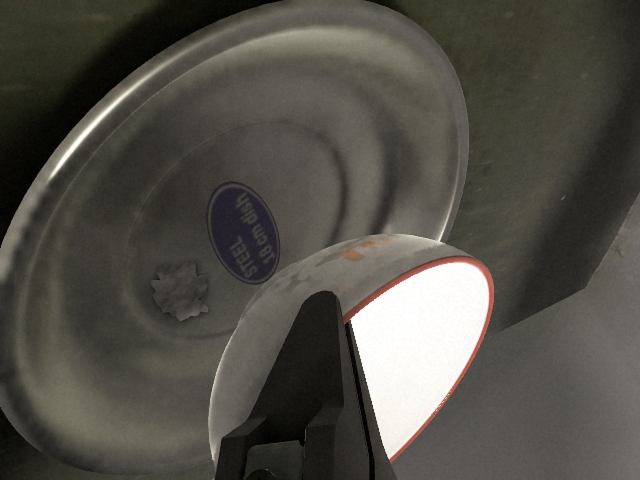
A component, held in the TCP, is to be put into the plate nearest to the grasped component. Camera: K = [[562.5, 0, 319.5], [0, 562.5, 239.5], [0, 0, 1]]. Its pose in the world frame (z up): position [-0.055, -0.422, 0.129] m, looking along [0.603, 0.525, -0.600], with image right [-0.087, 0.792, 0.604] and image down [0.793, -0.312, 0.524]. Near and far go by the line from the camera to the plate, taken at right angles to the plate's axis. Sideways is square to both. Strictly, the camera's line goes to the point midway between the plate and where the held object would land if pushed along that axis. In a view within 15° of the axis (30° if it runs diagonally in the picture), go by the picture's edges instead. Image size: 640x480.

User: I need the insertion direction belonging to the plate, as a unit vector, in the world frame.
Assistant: [0.00, 0.00, -1.00]
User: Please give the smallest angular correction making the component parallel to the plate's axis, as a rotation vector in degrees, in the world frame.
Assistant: [1, 0, 0]
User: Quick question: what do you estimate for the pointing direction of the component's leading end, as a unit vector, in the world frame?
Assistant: [0.00, -0.02, -1.00]
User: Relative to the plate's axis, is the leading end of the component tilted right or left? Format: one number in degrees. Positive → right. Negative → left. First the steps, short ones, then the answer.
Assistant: Leading end at (292, 313)
30 mm back along its center line: (359, 380)
If it were straight, that would be at (357, 381)
The difference has a component of 1.7 px right
At about 3.83 px/mm, that's 1.7 / 3.83 = 0.4 mm
Its rear end leans asin(0.4 / 30) = 1° that way, so its leading end points left
So: -1
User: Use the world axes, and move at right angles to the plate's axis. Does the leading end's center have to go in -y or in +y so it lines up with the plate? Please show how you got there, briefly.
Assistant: Move right ≈ 6.2 mm, along [-0.55, 0.84, 0.00]
Move away from the camera ≈ -1.2 mm, along [0.84, 0.55, 0.00]
y: 6.2 × 0.84 + -1.2 × 0.55 = 4.5 mm
So: +y
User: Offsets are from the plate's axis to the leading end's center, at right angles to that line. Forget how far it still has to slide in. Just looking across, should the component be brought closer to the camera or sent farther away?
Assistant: closer
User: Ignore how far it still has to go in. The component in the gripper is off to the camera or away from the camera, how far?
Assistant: Away from the camera, 1.2 mm.
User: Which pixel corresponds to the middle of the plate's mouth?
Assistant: (287, 278)
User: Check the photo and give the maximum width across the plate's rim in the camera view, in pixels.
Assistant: 528 px
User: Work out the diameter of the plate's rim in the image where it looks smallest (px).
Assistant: 335 px
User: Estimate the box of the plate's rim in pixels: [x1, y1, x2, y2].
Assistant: [15, 23, 460, 464]
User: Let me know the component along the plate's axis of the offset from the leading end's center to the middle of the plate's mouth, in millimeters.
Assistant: 9.6 mm
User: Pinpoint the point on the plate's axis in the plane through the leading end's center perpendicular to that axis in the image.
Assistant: (305, 296)
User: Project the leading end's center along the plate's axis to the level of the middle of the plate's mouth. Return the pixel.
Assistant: (274, 294)
